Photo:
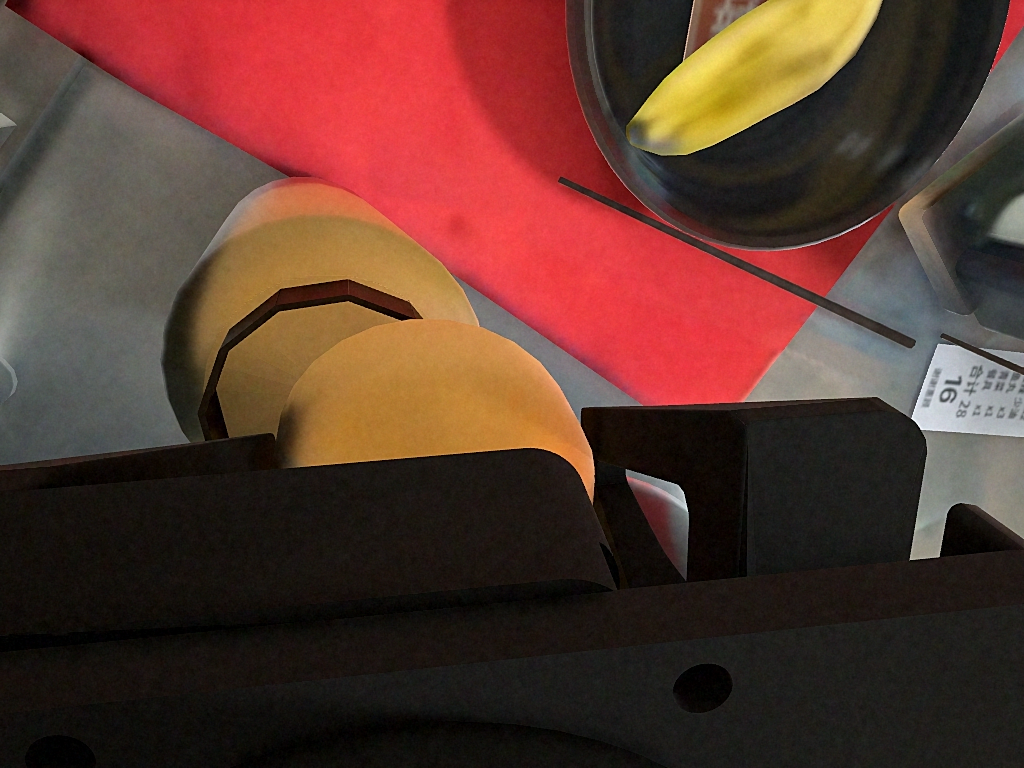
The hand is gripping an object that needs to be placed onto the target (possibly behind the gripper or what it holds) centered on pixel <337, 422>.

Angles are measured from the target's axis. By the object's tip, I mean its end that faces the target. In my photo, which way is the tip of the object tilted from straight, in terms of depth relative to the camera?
Toward the camera
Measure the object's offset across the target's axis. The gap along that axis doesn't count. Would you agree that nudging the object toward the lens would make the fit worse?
No
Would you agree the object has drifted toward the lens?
No
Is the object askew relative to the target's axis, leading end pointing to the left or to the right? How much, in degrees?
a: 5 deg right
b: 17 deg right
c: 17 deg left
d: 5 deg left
a
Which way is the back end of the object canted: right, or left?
It's canted left.
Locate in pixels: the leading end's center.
(430, 454)
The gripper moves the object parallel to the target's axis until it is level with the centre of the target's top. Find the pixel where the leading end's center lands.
(425, 434)
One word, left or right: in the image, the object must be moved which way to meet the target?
left
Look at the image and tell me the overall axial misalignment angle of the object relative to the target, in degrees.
9
